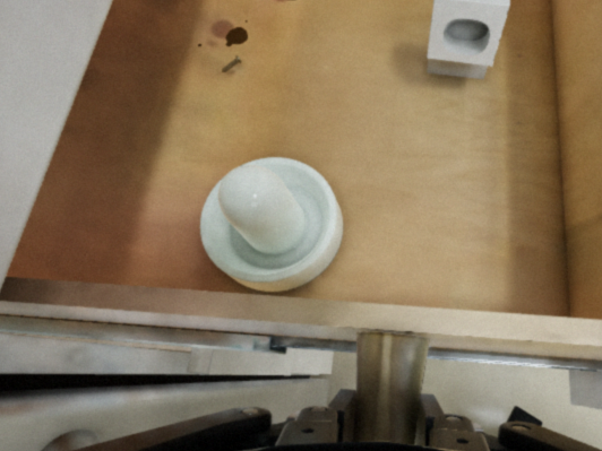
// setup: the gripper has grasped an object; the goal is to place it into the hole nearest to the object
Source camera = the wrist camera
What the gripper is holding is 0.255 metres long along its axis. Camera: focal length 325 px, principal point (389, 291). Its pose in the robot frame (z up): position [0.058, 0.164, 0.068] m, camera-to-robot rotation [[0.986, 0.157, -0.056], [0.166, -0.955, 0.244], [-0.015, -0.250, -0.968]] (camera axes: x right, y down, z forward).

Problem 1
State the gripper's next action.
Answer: Swing the object's rear end 3.6 deg to the left and 12.8 deg toward the viewer, pivoting on its leading end. Move the object 16.5 mm to the right and 14.1 mm toward the viewer. Then guide it straight in.

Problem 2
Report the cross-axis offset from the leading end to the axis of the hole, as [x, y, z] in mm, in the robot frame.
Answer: [16.0, 3.3, 14.3]

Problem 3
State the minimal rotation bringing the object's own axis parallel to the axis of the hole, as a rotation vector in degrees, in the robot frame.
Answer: [-13, -1, -4]

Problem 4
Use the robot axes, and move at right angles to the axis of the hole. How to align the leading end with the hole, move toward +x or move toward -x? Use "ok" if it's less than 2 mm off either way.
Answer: +x

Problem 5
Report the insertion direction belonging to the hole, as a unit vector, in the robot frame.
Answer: [0.00, 0.97, -0.22]

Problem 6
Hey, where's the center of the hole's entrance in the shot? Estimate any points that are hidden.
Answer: (465, 37)

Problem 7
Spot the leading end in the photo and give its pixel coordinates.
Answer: (393, 335)

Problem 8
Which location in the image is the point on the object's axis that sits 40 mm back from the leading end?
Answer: (384, 430)

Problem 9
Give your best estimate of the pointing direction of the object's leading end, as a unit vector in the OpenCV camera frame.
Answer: [0.10, -0.96, 0.25]

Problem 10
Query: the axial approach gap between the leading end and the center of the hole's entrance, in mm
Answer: 227.9 mm

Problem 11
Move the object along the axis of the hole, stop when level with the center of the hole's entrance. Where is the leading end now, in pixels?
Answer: (440, 57)
